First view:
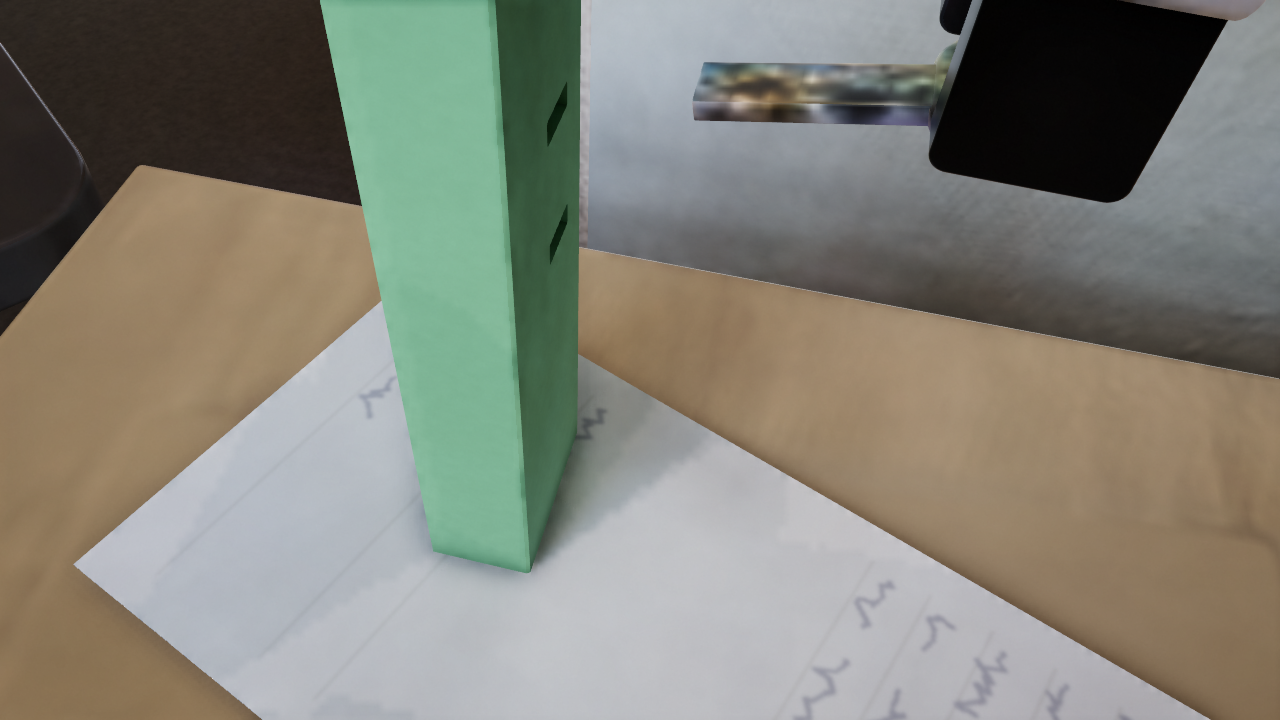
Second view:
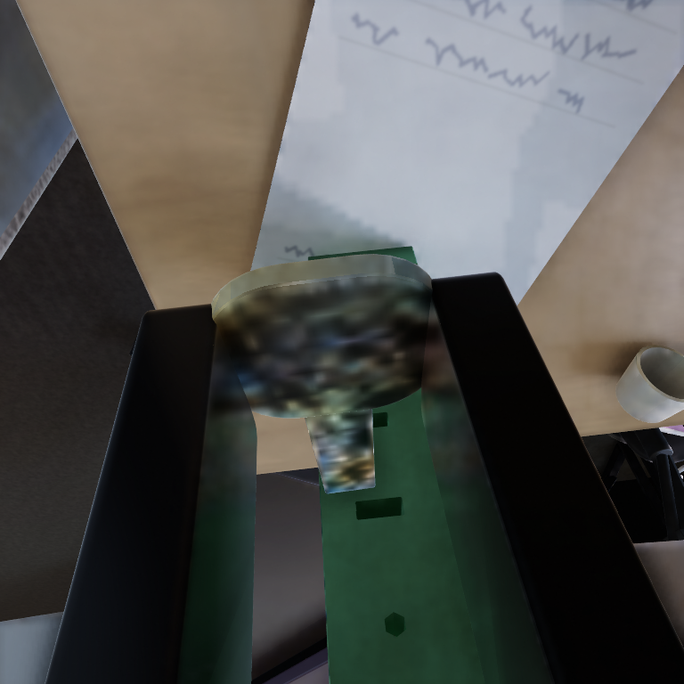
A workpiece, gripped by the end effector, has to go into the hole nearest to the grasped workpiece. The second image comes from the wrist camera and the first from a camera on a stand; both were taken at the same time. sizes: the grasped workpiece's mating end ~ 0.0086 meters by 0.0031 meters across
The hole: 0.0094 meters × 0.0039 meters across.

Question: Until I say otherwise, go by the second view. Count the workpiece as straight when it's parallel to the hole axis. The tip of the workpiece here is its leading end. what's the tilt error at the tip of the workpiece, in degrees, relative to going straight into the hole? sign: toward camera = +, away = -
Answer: -11°
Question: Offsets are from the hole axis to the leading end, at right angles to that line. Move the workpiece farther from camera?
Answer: Yes
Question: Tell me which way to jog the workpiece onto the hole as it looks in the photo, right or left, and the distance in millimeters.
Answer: Right, 5 millimeters
